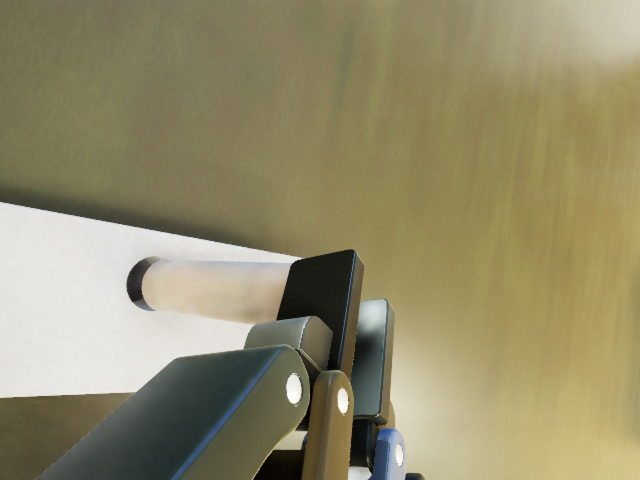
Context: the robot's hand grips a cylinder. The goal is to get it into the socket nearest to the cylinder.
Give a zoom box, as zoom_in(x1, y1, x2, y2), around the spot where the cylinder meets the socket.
zoom_in(80, 180, 330, 430)
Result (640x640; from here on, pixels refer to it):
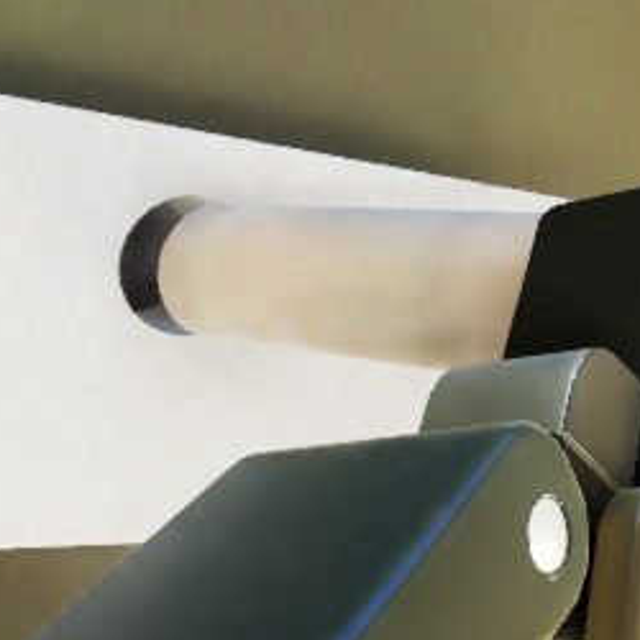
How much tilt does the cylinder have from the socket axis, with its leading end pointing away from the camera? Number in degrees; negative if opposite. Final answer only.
-13
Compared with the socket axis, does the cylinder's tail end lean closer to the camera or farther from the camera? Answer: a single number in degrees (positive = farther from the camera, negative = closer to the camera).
13
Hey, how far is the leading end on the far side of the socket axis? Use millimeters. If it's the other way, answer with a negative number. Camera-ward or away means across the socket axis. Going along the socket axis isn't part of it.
3
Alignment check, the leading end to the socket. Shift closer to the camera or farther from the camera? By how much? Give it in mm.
Closer, 3 mm
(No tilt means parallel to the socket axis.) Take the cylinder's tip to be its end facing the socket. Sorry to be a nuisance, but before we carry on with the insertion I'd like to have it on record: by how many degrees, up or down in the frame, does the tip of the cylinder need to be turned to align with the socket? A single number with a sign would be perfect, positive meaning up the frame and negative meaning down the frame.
+4°
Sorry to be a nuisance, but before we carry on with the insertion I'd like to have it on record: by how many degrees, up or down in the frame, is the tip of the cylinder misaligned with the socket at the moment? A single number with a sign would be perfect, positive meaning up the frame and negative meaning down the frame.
-4°
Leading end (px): (217, 269)
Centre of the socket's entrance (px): (191, 265)
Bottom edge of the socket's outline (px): (173, 335)
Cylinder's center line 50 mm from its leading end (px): (433, 288)
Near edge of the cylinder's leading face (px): (159, 256)
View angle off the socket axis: 20 degrees
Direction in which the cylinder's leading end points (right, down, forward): [-0.80, 0.01, 0.59]
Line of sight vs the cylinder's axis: 35 degrees
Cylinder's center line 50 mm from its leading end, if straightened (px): (359, 299)
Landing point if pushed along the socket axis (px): (211, 268)
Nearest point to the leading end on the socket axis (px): (198, 266)
